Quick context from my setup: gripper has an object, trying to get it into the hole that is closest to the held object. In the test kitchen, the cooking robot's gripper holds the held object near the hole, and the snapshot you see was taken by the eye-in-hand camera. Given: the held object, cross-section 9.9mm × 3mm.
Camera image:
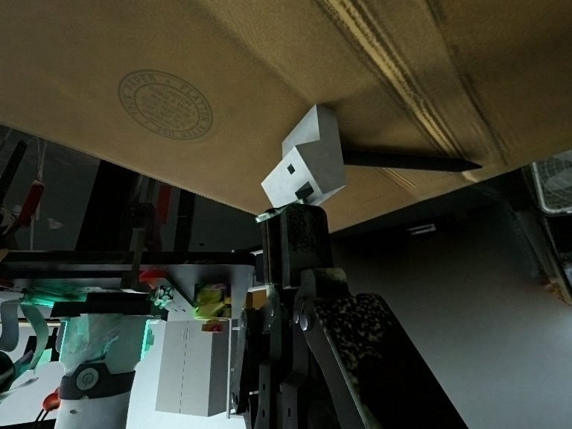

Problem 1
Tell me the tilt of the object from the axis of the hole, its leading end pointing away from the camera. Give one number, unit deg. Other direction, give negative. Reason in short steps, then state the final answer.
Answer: If it were straight, the object would be seen about 48° from end-on
It's seen about 54° from end-on
Its back end leans 54 - 48 = 6° away from the camera, so its leading end points towards the camera
Answer: -6

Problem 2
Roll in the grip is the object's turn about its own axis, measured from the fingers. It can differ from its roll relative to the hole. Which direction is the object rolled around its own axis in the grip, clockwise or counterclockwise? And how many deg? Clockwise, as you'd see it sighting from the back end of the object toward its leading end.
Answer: 11° clockwise

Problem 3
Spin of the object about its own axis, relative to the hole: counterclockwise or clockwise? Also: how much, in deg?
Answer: 11° clockwise

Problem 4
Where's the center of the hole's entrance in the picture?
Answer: (304, 192)

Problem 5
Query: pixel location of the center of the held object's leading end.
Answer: (301, 201)

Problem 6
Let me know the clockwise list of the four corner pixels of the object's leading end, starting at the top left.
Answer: (295, 201), (306, 196), (308, 202), (297, 206)

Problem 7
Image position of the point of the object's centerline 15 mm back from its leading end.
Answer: (277, 211)

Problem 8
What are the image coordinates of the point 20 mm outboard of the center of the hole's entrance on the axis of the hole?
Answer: (274, 203)

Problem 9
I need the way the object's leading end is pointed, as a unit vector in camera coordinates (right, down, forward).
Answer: [0.78, -0.33, 0.53]

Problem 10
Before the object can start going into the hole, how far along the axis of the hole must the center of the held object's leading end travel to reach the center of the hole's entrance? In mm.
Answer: 4.1 mm

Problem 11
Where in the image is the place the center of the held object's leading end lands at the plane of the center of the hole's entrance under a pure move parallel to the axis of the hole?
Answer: (307, 199)

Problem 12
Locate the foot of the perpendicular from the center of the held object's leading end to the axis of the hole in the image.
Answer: (298, 194)
